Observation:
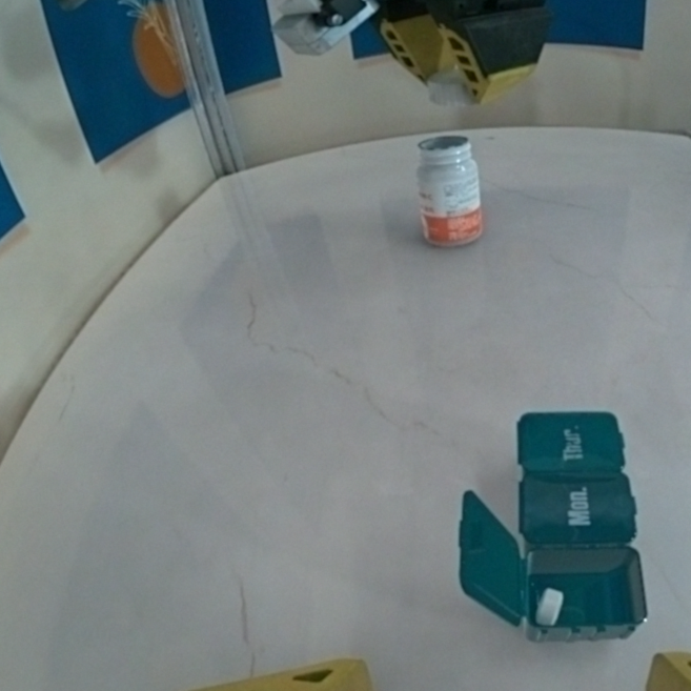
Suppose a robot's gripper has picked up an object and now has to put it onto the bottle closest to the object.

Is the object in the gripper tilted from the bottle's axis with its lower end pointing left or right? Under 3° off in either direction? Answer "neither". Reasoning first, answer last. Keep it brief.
Lower end at (463,96)
10 mm back along its center line: (462,82)
If it were straight, that would be at (461,82)
The difference has a component of 0.1 px right
At about 1.63 px/mm, that's 0.1 / 1.63 = 0.1 mm
Its top leans asin(0.1 / 10) = 1° that way, so its lower end points left
So: neither
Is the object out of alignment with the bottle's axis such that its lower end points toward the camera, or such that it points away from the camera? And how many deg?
away, 9°
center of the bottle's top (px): (443,141)
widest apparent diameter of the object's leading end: 67 px
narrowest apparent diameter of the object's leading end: 19 px
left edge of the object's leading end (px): (429,99)
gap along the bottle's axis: 35.1 mm
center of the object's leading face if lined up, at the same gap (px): (438,95)
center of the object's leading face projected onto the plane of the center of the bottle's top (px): (467,144)
